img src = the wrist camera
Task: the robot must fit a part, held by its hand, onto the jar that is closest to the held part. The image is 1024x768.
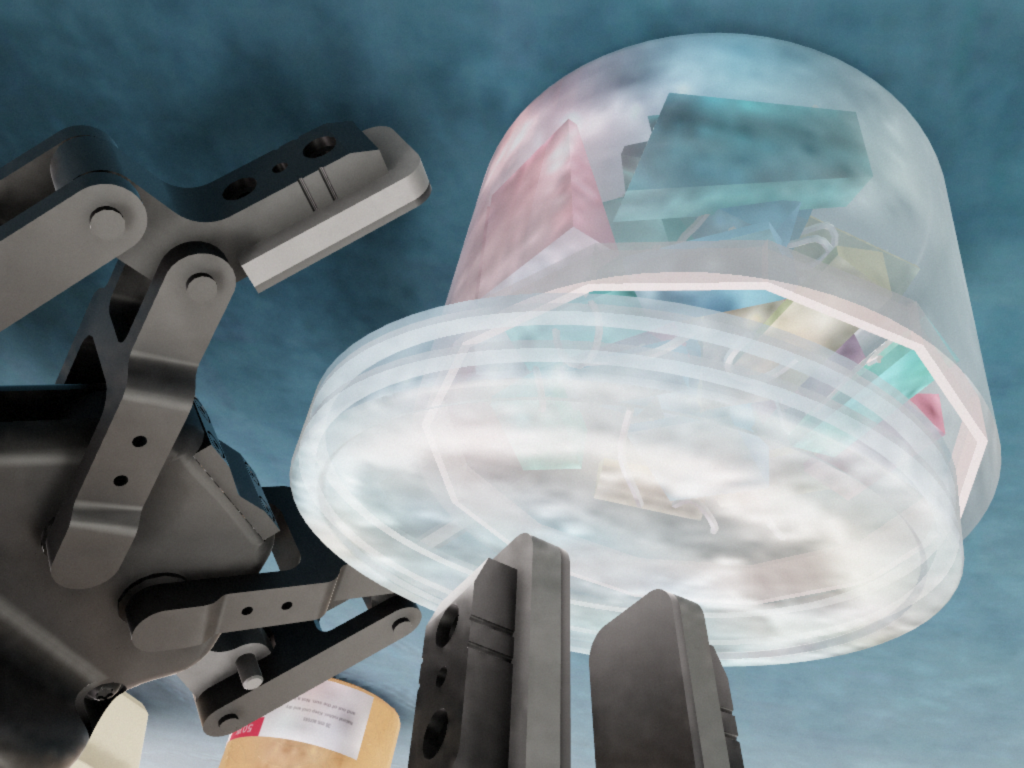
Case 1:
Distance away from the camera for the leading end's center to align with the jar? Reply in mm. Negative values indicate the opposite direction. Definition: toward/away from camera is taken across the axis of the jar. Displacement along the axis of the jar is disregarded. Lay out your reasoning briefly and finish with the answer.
Leading end at [614, 490], jar at [686, 475]
Gap along the axis ≈ 8.9 mm
Pushed straight on, it lands at [619, 447]
Its miss has a component of 21.7 px toward the camera
Scale that way ≈ 3.42 px/mm
Offset = 21.7 / 3.42 = 6.3 mm
=> 6.3
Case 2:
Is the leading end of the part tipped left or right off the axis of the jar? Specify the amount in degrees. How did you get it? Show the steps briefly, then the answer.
Leading end at [614, 490]
10 mm back along its center line: [607, 546]
If it were straight, that would be at [608, 543]
The difference has a component of 1.1 px left
At about 6.38 px/mm, that's 1.1 / 6.38 = 0.2 mm
Its tail end leans asin(0.2 / 10) = 1° that way, so its leading end points right
=> Right, 1°
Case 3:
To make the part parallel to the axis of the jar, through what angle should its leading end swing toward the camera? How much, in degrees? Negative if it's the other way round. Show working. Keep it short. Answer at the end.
If it were straight, the part would be seen about 56° from end-on
It's seen about 63° from end-on
Its tail end leans 63 - 56 = 7° away from the camera, so its leading end points toward the camera
=> -7
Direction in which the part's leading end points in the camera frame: [0.18, -0.83, 0.53]
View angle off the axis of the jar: 55°
